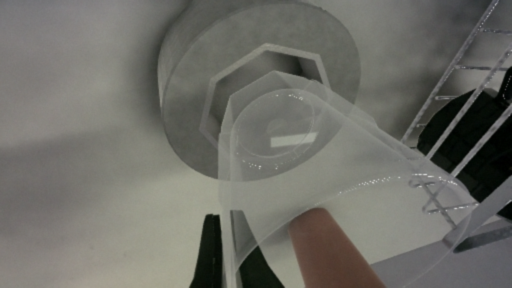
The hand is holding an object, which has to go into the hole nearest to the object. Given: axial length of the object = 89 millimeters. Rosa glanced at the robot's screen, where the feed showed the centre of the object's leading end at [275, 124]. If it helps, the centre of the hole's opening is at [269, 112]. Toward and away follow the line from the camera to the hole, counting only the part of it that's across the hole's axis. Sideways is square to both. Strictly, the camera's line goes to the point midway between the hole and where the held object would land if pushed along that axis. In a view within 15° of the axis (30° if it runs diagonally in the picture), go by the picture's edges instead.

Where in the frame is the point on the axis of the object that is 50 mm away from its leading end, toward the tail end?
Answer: [307, 185]

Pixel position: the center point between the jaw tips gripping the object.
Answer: [227, 241]

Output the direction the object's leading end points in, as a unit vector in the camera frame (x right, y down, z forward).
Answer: [-0.22, -0.59, 0.77]

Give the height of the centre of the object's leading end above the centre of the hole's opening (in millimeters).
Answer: 11 mm

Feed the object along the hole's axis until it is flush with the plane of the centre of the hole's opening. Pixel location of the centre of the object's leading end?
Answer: [269, 113]

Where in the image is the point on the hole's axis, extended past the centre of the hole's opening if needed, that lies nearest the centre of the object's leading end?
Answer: [275, 123]

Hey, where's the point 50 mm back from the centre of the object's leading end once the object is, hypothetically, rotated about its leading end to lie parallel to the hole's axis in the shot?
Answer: [314, 189]

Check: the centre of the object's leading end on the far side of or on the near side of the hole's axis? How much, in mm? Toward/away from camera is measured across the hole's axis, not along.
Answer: far side, 1 mm

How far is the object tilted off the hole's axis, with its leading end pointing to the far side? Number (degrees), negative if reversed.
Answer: 6

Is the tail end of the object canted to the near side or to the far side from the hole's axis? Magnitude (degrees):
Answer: near side, 6°

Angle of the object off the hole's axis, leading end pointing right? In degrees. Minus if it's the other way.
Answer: 2

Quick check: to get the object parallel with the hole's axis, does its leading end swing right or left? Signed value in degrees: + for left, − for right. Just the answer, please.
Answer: 2

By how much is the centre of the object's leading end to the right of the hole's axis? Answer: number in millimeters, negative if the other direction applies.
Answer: 0
